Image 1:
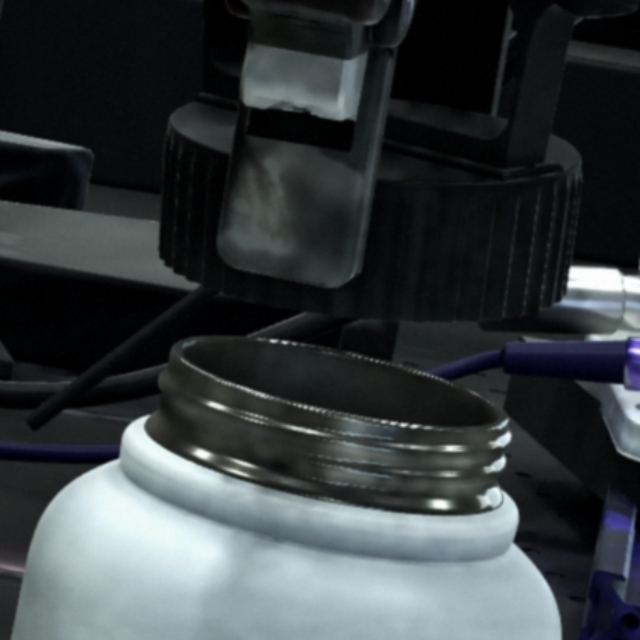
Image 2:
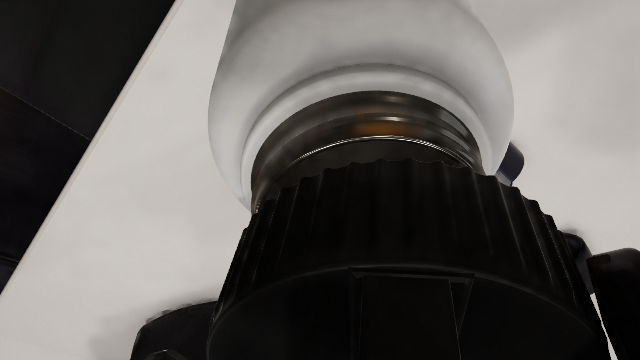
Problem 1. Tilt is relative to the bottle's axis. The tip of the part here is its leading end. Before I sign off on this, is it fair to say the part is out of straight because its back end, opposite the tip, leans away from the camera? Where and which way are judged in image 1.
No
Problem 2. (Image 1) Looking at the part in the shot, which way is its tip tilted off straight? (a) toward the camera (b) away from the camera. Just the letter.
b
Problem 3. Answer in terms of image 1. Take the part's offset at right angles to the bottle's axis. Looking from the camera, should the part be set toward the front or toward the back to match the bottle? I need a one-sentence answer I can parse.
It should be set toward the front.
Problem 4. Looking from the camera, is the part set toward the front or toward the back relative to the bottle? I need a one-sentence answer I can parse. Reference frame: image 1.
It is set toward the back.
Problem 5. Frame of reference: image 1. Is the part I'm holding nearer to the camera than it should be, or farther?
It's farther than it should be.
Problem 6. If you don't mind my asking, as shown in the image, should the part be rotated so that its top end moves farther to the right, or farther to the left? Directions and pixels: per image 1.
Its top end should move 6° farther to the right.
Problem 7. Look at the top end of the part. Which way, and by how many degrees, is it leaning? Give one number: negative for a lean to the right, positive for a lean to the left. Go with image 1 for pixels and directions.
+6°
